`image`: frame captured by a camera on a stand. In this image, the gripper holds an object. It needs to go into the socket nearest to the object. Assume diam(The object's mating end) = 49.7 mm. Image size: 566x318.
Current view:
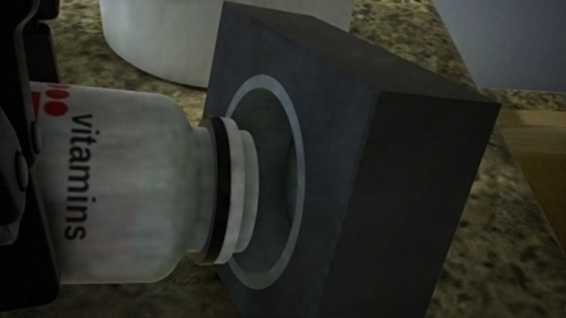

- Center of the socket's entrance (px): (252, 181)
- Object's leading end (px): (240, 190)
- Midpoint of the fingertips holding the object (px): (26, 222)
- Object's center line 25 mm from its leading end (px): (150, 187)
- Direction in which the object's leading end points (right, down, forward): [0.94, 0.06, 0.33]
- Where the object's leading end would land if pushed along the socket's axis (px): (250, 191)
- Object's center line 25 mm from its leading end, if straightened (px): (152, 189)

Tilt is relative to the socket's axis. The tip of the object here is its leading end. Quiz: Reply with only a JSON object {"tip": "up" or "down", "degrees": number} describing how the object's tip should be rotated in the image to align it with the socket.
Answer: {"tip": "up", "degrees": 2}

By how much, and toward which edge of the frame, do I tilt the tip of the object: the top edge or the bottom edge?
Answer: 2° toward the top edge

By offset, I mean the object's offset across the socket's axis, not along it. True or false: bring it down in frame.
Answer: False

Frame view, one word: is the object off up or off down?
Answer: down

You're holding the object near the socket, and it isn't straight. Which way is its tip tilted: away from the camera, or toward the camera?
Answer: toward

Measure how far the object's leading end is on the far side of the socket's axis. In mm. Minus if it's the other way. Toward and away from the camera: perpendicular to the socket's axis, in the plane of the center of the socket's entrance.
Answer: 1.5
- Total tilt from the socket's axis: 8 degrees
